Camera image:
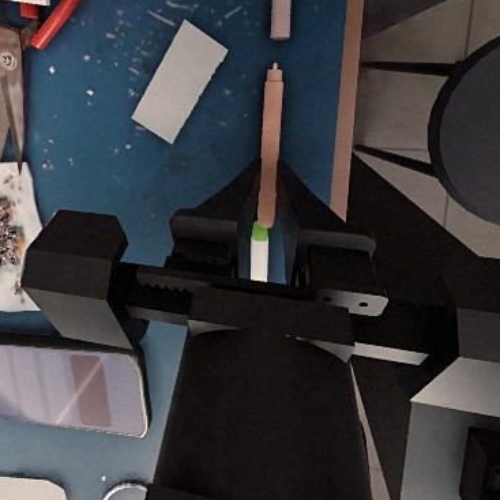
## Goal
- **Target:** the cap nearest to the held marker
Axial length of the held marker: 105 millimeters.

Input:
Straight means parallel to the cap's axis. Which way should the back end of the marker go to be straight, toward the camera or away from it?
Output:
Away from the camera, by 7°.
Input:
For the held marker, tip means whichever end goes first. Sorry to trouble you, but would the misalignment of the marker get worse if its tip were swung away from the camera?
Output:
Yes
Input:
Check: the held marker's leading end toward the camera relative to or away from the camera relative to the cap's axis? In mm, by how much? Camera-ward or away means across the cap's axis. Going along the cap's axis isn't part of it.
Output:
Hard to tell from this view: probably between 8.0 mm toward and 14.0 mm away. I'd look again from closer, or from another side.
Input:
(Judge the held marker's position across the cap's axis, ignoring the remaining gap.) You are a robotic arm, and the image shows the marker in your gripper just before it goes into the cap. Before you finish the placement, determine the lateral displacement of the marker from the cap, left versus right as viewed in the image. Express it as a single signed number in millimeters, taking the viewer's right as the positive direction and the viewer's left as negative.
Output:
-2.2 mm
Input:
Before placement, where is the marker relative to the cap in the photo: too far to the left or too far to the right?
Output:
It's too far to the left.
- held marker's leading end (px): (275, 63)
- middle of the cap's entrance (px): (279, 38)
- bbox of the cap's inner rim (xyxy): [272, 37, 287, 39]
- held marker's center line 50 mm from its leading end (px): (270, 141)
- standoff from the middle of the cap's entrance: 14.8 mm
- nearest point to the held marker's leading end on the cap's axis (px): (278, 62)
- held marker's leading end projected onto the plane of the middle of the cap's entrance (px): (276, 38)
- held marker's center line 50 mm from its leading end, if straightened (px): (272, 140)
